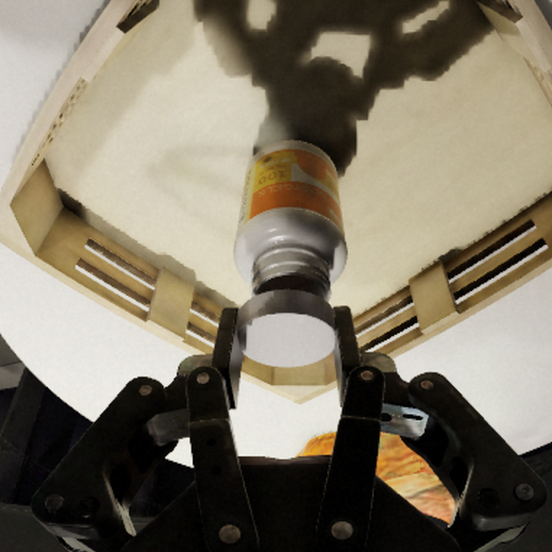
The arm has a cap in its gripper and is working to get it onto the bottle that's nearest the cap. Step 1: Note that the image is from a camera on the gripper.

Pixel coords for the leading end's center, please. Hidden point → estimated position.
[286, 320]
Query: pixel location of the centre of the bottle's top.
[290, 299]
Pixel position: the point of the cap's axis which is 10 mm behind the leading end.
[286, 340]
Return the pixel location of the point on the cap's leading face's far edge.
[286, 346]
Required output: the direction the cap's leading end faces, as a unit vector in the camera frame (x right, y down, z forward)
[-0.07, -0.70, 0.71]
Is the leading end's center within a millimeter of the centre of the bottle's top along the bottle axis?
no
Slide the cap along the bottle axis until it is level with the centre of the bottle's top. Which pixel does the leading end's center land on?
[286, 287]
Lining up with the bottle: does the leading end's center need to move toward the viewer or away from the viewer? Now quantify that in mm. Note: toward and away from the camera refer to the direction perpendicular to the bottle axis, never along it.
away, 8 mm
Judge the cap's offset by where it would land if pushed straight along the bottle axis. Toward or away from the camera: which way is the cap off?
Toward the camera
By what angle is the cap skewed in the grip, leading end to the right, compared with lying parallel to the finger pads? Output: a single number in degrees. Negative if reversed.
0
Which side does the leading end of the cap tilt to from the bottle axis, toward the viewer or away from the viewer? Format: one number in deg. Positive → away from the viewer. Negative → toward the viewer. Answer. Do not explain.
-3
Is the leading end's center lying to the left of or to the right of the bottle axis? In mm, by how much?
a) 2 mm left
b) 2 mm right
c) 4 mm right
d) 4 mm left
a
